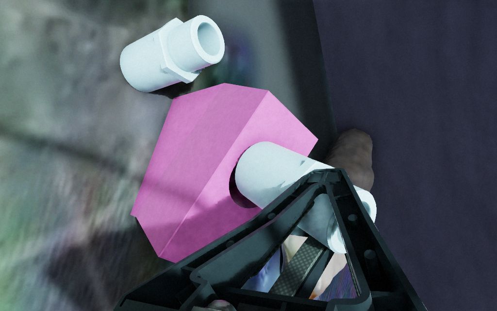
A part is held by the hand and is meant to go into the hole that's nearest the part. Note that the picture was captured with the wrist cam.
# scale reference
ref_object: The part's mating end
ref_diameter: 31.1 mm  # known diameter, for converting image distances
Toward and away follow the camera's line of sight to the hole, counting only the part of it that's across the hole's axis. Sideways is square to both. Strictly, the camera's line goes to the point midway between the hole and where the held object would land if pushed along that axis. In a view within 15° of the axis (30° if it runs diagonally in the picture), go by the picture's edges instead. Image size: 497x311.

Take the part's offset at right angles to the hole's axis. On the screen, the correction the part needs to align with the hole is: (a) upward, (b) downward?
(b) downward
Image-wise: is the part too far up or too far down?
Too far up
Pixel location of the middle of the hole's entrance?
[255, 179]
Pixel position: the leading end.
[260, 170]
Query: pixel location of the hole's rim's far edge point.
[275, 190]
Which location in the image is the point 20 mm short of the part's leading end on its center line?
[284, 184]
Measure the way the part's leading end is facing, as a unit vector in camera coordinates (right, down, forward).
[-0.52, -0.28, 0.81]
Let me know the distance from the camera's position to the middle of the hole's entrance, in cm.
16.6 cm
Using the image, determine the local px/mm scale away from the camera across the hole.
1.5
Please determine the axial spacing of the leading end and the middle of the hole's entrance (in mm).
2.4
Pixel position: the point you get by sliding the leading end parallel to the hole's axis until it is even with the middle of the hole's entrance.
[258, 169]
